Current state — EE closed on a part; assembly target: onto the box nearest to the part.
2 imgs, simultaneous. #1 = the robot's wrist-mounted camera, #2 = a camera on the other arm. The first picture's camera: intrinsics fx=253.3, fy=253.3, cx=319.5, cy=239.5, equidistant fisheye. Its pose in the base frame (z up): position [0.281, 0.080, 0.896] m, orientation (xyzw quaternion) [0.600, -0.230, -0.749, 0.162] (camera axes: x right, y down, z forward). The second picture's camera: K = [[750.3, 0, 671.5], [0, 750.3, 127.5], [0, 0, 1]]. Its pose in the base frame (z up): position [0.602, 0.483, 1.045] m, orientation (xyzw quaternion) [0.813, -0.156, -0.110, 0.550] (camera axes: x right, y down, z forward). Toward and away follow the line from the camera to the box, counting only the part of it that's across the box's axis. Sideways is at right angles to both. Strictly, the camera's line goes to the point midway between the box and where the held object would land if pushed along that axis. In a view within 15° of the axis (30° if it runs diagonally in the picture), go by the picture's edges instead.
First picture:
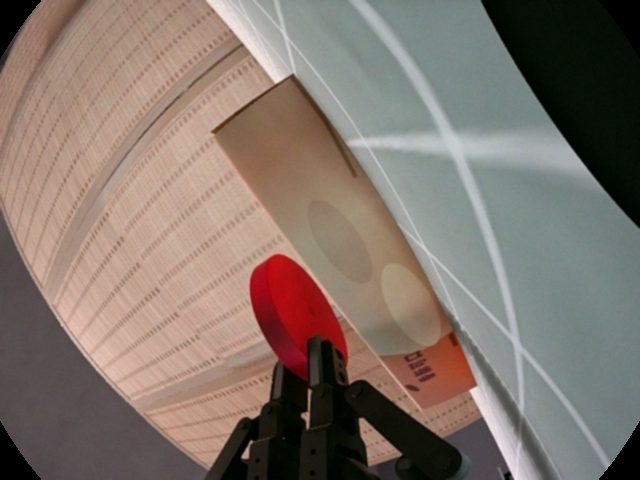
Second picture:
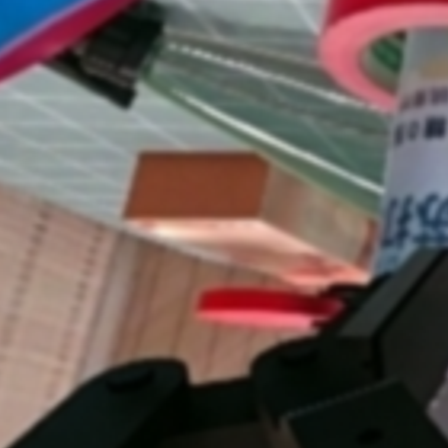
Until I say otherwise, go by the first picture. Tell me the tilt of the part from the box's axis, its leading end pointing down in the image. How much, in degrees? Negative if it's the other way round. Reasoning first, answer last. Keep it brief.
Leading end at (312, 311)
10 mm back along its center line: (301, 317)
If it were straight, that would be at (300, 317)
The difference has a component of 0.0 px down in the image
At about 1.38 px/mm, that's 0.0 / 1.38 = 0.0 mm
Its back end leans asin(0.0 / 10) = 0° that way
=> 0
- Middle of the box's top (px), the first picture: (341, 284)
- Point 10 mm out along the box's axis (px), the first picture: (329, 291)
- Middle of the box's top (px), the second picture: (278, 258)
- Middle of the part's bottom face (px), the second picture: (274, 299)
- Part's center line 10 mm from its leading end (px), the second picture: (271, 312)
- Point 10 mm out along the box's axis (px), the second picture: (275, 272)
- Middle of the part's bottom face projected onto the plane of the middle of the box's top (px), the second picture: (281, 260)
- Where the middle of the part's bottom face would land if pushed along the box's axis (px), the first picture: (347, 291)

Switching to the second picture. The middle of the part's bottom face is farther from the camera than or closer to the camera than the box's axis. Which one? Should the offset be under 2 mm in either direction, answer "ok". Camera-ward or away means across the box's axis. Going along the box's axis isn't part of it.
Farther

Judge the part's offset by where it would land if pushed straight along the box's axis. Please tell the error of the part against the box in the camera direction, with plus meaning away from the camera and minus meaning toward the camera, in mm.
+6.9 mm
